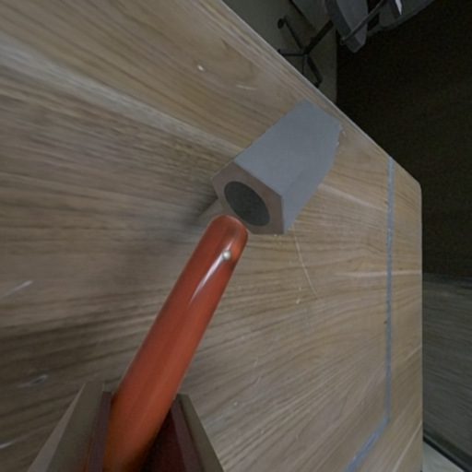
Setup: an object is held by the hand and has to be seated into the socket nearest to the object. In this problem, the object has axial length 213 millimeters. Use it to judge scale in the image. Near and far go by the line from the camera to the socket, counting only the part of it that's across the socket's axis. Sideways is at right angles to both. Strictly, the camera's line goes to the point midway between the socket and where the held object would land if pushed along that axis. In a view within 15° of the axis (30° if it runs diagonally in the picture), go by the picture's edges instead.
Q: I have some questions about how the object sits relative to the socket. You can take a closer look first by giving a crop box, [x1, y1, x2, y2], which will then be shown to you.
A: [60, 150, 300, 390]
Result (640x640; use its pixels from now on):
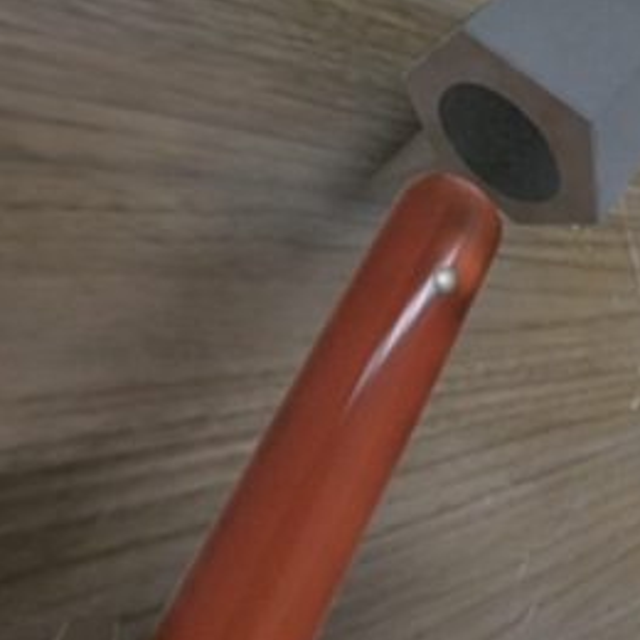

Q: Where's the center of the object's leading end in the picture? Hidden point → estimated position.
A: (466,187)

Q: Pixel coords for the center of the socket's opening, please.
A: (496,148)

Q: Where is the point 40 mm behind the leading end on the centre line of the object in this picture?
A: (303,507)

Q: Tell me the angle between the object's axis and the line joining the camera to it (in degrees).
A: 63°

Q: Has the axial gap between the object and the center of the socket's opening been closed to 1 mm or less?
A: no

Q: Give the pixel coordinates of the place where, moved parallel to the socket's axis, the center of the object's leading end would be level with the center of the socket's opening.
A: (492,158)
